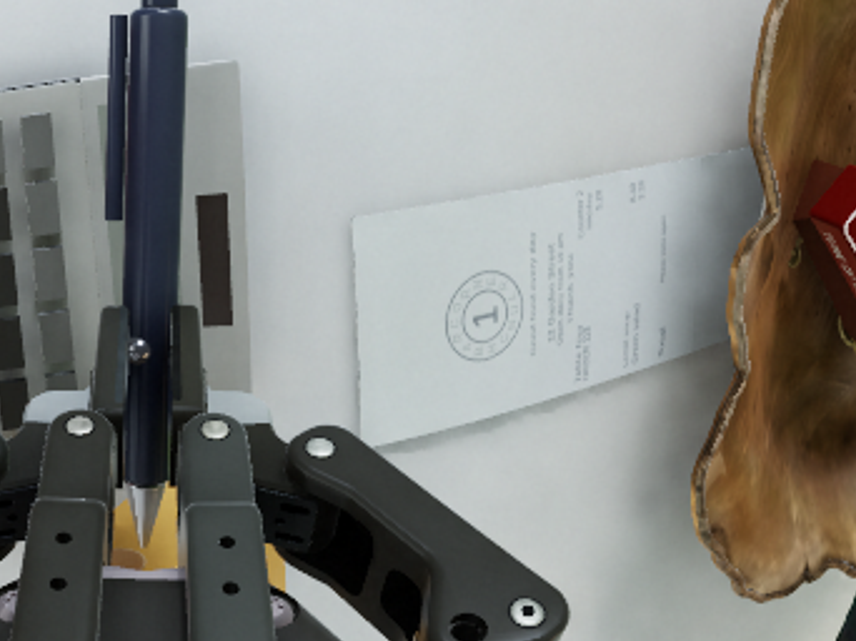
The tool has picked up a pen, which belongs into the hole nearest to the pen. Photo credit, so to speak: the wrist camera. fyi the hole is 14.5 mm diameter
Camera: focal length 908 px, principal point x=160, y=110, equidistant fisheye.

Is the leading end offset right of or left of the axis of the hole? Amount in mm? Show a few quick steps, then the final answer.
Leading end at x=143, y=546, hole at x=114, y=563
Gap along the axis ≈ 5.9 mm
Pushed straight in, it lands at x=145, y=566
Its miss has a component of 30.4 px right
Scale that way ≈ 4.09 px/mm
Offset = 30.4 / 4.09 = 7.4 mm
Answer: Right, 7.4 mm
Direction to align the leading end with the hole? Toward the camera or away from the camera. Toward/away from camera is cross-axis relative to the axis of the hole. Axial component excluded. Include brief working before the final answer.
Leading end at x=143, y=546, hole at x=114, y=563
Gap along the axis ≈ 5.9 mm
Pushed straight in, it lands at x=145, y=566
Its miss has a component of 6.3 px toward the camera
Scale that way ≈ 2.09 px/mm
Offset = 6.3 / 2.09 = 3.0 mm
Answer: Away
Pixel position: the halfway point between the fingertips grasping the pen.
x=149, y=340
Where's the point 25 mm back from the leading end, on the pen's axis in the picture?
x=146, y=456
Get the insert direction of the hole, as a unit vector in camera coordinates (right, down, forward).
[0.09, 0.99, 0.06]
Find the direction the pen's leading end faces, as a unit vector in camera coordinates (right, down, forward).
[-0.03, 1.00, 0.06]
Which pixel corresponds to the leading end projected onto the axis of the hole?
x=112, y=544
